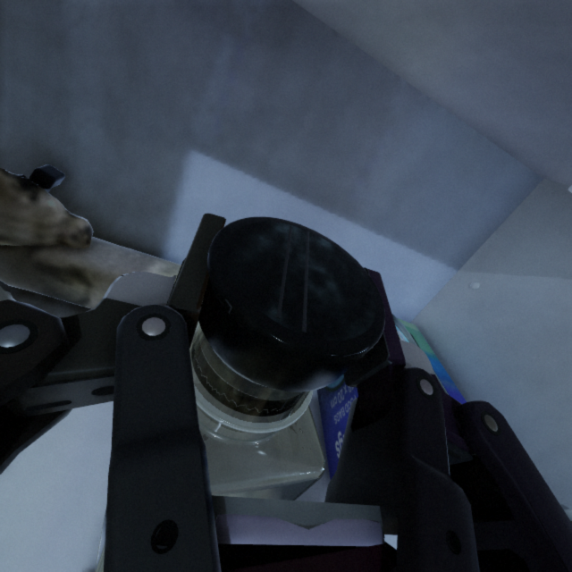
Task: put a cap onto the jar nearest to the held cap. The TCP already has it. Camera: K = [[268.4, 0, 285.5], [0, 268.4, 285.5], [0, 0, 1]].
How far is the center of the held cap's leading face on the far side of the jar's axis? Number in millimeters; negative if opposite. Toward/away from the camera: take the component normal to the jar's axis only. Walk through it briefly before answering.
Bottom at [280, 312], jar at [267, 333]
Gap along the axis ≈ 13.7 mm
Pushed straight on, it lands at [264, 339]
Its miss has a component of 6.7 px to the near side
Scale that way ≈ 1.8 px/mm
Offset = 6.7 / 1.8 = 3.7 mm
=> -3.7
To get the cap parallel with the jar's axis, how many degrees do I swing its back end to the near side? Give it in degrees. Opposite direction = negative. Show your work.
Bottom at [280, 312]
10 mm back along its center line: [292, 292]
If it were straight, that would be at [293, 289]
The difference has a component of 2.7 px to the near side
At about 1.55 px/mm, that's 2.7 / 1.55 = 1.7 mm
Its back end leans asin(1.7 / 10) = 10° that way, so its bottom points to the far side
=> -10
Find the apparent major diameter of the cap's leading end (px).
168 px
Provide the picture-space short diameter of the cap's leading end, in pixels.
121 px
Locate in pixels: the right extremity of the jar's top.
[324, 367]
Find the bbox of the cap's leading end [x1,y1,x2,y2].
[196, 257, 351, 393]
